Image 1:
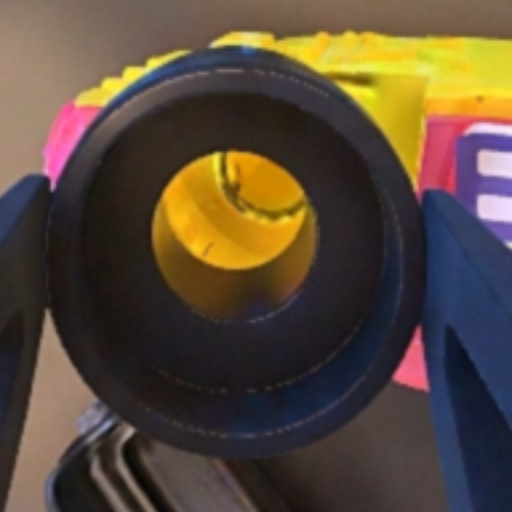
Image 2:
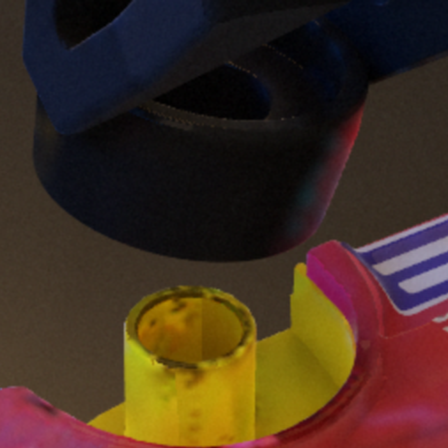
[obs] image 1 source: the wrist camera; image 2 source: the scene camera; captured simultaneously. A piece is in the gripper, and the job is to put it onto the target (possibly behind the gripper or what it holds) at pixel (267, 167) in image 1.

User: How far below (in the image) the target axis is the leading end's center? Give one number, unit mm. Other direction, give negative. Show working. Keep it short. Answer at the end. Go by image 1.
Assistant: Leading end at (234,194), target at (267,167)
Gap along the axis ≈ 26.2 mm
Pushed straight on, it lands at (268,148)
Its miss has a component of 18.6 px toward the top of the picture
Scale that way ≈ 5.67 px/mm
Offset = 18.6 / 5.67 = 3.3 mm
Final answer: -3.3
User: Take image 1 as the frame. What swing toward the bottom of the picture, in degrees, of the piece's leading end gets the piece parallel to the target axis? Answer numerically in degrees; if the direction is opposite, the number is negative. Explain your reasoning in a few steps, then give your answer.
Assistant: Leading end at (234,194)
20 mm back along its center line: (233,250)
If it were straight, that would be at (197,245)
The difference has a component of 3.4 px toward the bottom of the picture
At about 8.33 px/mm, that's 3.4 / 8.33 = 0.4 mm
Its tail end leans asin(0.4 / 20) = 1° that way, so its leading end points toward the top of the picture
Final answer: 1
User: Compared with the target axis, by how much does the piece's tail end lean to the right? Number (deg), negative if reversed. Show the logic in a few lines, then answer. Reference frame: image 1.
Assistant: Leading end at (234,194)
20 mm back along its center line: (233,250)
If it were straight, that would be at (197,245)
The difference has a component of 34.8 px to the right
At about 7.84 px/mm, that's 34.8 / 7.84 = 4.4 mm
Its tail end leans asin(4.4 / 20) = 13° that way, so its leading end points to the left
Final answer: 13
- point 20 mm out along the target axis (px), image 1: (242,203)
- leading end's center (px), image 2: (179,179)
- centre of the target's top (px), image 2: (189,325)
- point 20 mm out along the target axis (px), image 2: (190,223)
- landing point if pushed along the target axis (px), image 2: (179,314)
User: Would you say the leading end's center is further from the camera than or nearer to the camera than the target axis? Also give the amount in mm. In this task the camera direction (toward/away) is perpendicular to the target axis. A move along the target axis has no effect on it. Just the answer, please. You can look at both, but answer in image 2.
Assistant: further, 2.8 mm
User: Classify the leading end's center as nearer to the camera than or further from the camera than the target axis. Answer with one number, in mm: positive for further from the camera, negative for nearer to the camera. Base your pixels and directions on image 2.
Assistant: 2.8
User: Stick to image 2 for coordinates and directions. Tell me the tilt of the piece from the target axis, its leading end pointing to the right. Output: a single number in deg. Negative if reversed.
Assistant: -11
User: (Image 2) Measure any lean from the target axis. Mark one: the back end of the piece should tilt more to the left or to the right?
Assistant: left
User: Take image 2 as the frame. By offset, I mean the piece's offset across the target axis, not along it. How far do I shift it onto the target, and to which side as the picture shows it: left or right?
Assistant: 1.7 mm to the right
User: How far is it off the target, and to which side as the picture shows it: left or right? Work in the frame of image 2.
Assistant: 1.7 mm to the left
